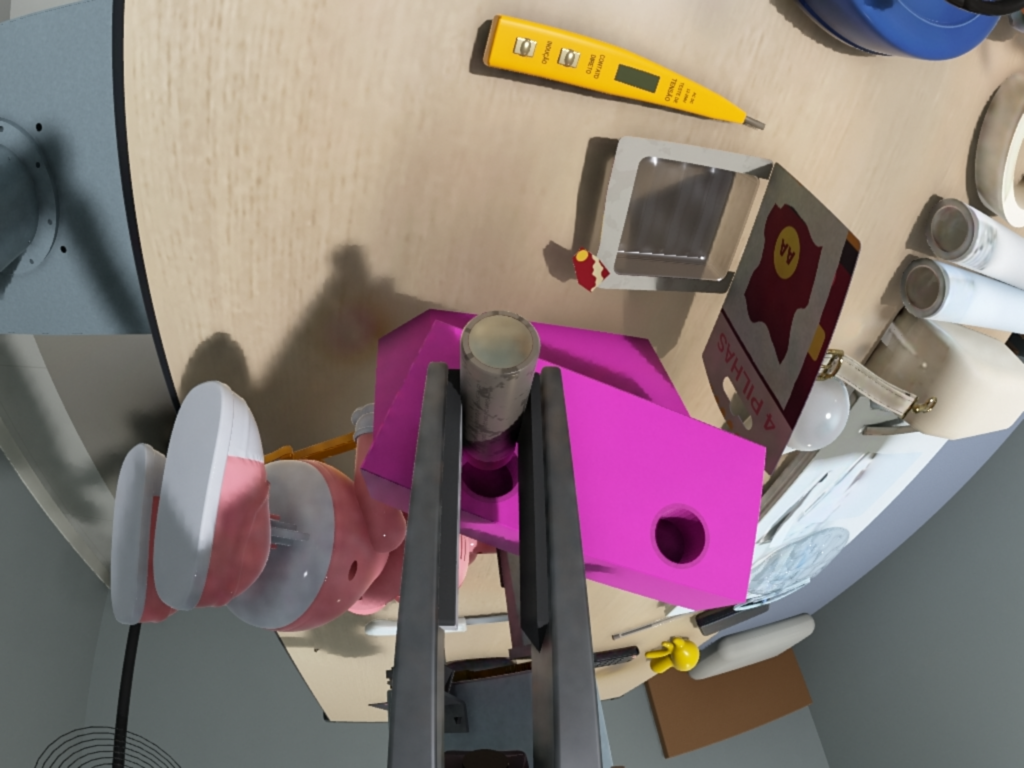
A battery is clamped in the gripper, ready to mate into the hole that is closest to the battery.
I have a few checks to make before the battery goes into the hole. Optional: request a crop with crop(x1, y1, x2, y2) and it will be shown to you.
crop(390, 350, 580, 540)
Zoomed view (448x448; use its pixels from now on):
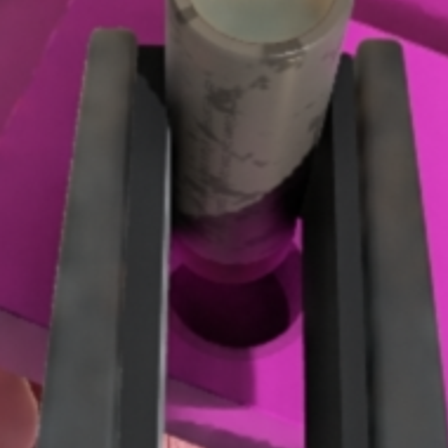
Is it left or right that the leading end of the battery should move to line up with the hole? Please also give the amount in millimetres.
Right, 2.7 mm
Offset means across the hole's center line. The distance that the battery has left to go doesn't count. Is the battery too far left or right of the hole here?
left
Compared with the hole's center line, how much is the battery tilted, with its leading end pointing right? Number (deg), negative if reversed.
4
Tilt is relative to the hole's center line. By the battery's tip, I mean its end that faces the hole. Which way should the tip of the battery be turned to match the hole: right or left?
Left
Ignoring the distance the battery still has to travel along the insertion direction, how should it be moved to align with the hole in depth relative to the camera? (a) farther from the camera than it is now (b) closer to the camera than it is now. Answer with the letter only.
b
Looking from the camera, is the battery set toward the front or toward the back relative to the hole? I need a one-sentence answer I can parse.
It is set toward the back.
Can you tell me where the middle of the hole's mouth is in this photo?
(237, 278)
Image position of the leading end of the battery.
(230, 229)
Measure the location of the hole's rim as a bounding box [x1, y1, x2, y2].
[165, 212, 307, 348]
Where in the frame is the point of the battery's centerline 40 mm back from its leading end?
(252, 47)
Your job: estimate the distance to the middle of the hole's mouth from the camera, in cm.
14.2 cm
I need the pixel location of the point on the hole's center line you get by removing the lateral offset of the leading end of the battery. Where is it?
(249, 246)
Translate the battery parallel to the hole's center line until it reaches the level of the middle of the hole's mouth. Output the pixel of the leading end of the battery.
(219, 263)
